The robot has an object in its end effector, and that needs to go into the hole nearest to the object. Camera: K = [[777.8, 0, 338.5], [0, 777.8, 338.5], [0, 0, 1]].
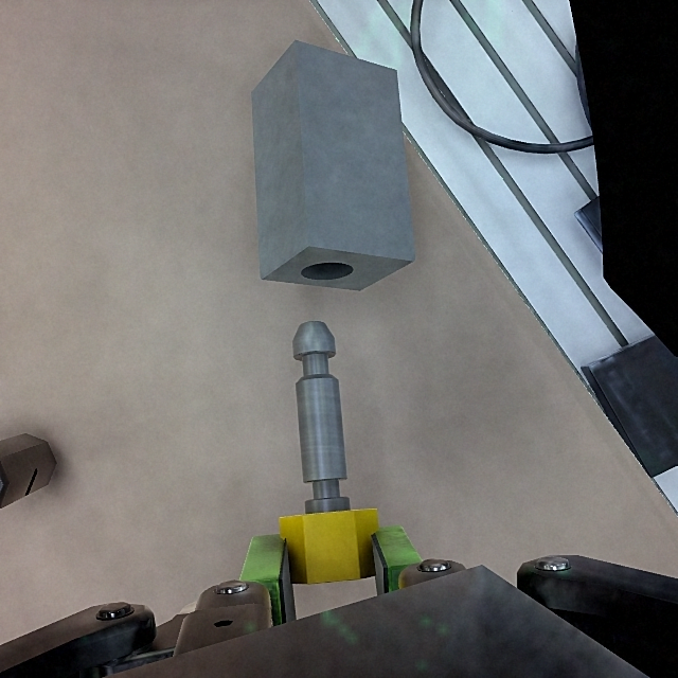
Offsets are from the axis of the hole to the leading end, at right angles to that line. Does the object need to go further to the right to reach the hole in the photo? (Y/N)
Y
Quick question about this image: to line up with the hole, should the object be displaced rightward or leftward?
It should be displaced rightward.
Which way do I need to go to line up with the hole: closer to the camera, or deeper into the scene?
Deeper into the scene.
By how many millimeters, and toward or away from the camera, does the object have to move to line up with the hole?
2.1 mm away from the camera.
